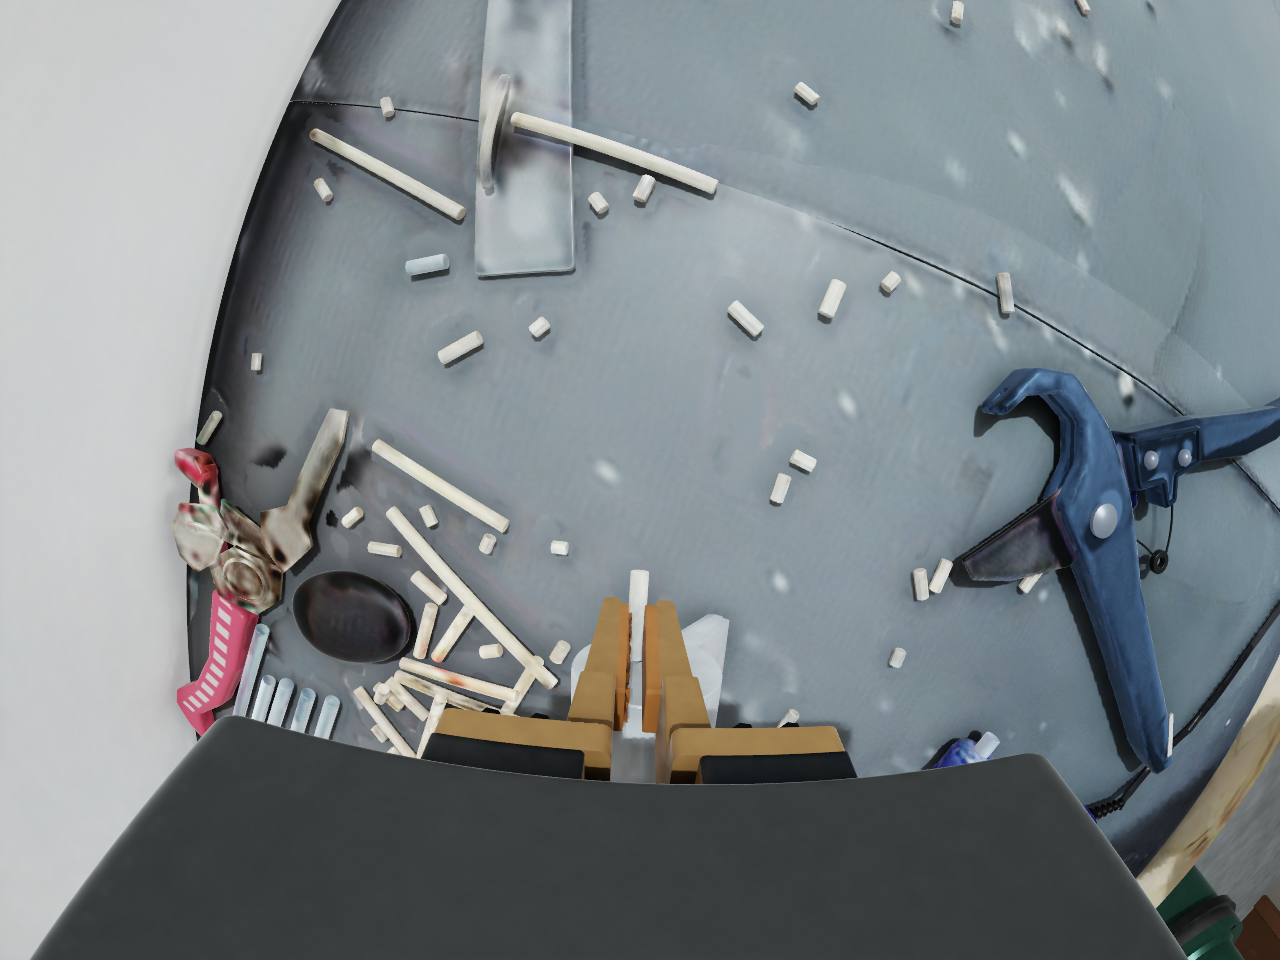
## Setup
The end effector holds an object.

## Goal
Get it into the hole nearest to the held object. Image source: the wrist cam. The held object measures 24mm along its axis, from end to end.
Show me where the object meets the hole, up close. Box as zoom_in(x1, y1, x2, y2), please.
zoom_in(540, 570, 700, 730)
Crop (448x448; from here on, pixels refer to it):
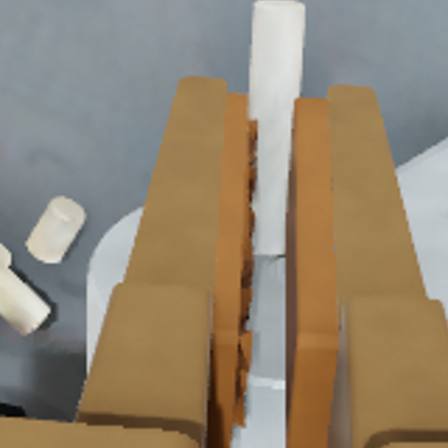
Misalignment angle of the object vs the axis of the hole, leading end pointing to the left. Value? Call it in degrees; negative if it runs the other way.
0
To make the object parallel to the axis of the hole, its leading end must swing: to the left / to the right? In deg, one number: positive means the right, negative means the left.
0
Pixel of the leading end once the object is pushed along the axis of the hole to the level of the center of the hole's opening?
(264, 257)
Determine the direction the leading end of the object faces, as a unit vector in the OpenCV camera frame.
[-0.06, 1.00, -0.02]
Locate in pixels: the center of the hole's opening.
(300, 270)
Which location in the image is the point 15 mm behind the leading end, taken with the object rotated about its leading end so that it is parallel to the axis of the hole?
(274, 103)
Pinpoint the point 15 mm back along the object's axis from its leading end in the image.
(274, 94)
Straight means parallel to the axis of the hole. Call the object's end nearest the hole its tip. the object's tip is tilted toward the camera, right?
yes
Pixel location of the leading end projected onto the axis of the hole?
(301, 262)
